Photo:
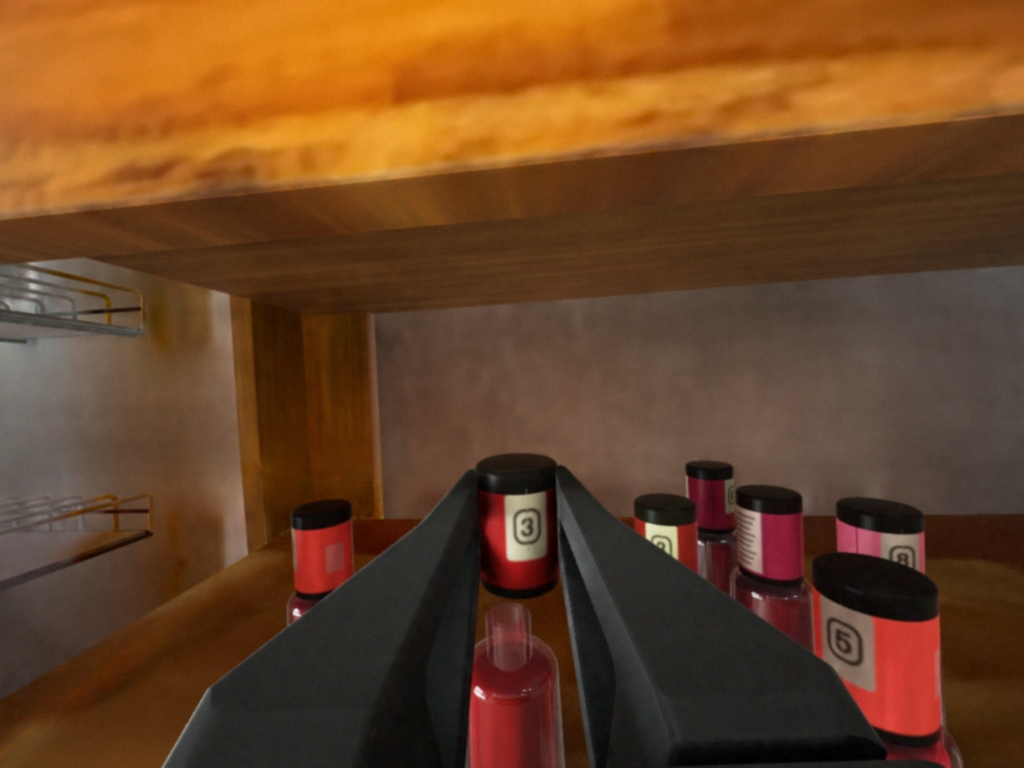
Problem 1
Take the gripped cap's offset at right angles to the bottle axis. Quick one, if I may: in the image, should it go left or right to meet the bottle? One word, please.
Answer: left
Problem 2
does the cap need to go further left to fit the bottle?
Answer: yes
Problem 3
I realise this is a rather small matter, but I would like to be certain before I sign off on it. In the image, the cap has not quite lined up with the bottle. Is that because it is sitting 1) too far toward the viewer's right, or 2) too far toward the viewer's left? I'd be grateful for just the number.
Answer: 1
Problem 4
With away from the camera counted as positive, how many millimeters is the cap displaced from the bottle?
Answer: -6.8 mm
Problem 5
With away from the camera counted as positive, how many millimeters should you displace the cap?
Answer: 6.8 mm
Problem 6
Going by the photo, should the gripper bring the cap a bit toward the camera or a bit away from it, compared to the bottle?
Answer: A bit away from the camera, 6.8 mm.
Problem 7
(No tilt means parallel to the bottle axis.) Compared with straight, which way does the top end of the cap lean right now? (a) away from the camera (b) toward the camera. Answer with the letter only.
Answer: b
